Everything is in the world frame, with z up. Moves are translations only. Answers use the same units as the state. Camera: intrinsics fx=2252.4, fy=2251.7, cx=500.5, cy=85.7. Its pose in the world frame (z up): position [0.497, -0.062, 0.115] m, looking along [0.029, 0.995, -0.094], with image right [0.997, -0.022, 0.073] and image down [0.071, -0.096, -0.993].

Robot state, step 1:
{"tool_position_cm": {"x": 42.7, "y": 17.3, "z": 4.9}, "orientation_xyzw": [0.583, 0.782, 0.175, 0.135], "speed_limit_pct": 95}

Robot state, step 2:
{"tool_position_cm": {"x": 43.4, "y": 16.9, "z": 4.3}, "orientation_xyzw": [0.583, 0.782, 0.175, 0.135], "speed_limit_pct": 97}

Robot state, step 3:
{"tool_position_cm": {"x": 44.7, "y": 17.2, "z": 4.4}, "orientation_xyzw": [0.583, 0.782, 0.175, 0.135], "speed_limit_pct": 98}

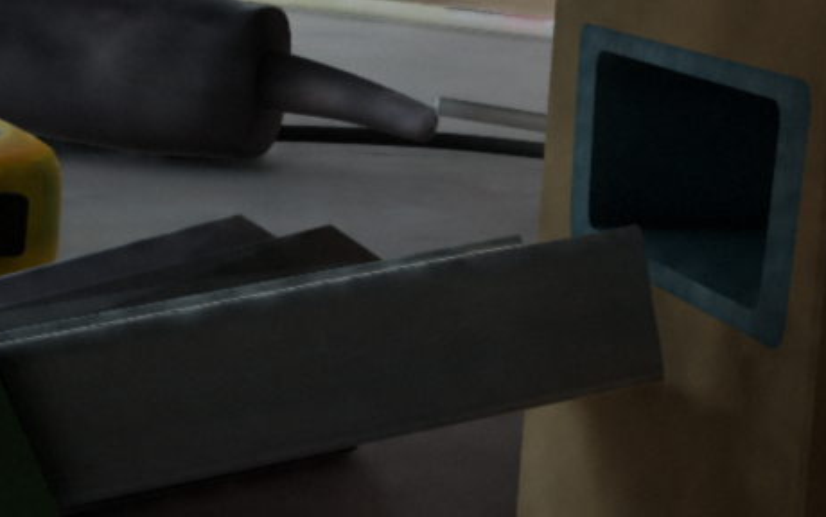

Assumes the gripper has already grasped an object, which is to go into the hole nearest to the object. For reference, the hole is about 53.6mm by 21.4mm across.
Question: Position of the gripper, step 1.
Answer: {"x": 42.7, "y": 17.3, "z": 4.9}
